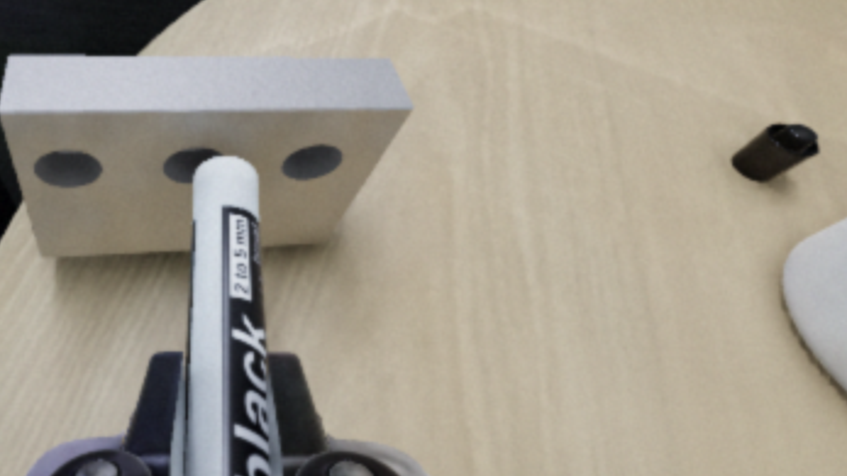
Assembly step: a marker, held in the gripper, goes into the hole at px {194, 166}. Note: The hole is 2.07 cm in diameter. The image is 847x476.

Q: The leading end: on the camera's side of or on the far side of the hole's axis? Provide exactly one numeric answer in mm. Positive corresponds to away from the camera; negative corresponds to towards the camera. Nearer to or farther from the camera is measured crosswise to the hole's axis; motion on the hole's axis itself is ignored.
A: -11.1

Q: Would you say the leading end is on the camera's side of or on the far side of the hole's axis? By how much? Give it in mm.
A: 11.1 mm to the camera's side

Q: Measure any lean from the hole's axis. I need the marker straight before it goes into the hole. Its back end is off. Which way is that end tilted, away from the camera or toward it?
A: Toward the camera.

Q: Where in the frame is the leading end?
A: (225, 178)

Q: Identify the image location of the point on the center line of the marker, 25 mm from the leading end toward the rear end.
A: (226, 250)

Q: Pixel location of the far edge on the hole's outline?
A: (197, 183)

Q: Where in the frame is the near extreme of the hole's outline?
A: (191, 147)

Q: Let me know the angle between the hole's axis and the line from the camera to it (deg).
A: 56.3

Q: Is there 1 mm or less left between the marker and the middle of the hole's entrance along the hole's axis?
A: No

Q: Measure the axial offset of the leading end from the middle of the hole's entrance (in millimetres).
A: 12.9

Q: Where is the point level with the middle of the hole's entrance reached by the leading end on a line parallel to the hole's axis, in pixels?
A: (219, 142)

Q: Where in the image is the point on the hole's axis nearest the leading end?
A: (199, 201)
